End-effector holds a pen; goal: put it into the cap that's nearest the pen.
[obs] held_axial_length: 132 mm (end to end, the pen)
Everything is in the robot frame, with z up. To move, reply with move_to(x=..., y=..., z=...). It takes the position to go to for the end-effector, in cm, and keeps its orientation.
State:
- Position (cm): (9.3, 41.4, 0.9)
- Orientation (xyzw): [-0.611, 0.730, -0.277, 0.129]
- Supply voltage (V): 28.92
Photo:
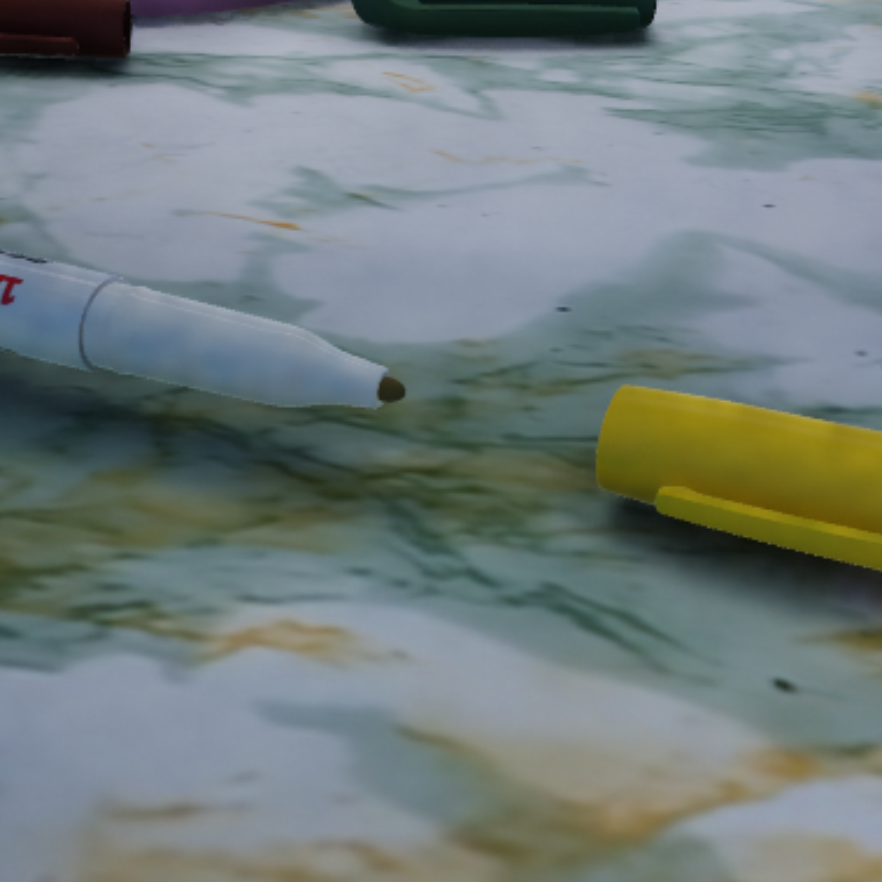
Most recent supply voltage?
28.92 V

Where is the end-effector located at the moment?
(9.3, 41.4, 0.9)
